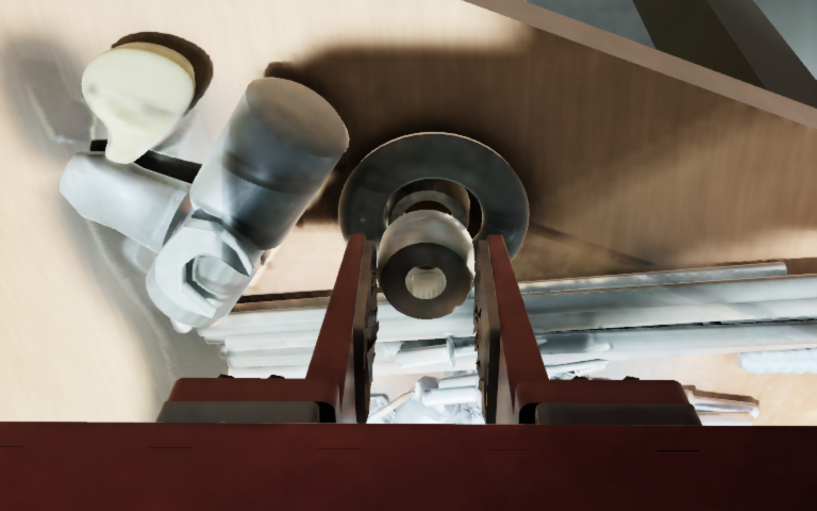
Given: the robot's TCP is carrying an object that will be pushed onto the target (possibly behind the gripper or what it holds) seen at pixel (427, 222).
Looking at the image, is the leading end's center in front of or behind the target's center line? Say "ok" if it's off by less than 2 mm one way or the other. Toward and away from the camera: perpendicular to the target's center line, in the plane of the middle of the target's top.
In front
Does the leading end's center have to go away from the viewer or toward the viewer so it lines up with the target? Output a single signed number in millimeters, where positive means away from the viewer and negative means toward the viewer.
9.0
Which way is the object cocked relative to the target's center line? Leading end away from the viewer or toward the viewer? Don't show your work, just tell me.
Away
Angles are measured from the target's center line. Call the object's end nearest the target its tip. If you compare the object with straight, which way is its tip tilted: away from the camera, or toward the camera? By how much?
Away from the camera, 7 degrees
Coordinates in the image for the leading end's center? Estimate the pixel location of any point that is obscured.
(426, 251)
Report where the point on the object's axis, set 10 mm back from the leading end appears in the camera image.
(426, 273)
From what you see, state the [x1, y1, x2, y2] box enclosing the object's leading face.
[379, 209, 473, 292]
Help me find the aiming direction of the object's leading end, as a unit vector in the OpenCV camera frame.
[0.03, -0.49, 0.87]
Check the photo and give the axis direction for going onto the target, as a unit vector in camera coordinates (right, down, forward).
[0.03, -0.60, 0.80]
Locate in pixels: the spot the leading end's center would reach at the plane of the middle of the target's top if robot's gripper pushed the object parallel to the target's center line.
(428, 194)
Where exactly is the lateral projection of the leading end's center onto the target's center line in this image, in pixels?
(426, 281)
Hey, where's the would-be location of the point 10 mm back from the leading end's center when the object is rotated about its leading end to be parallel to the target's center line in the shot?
(425, 277)
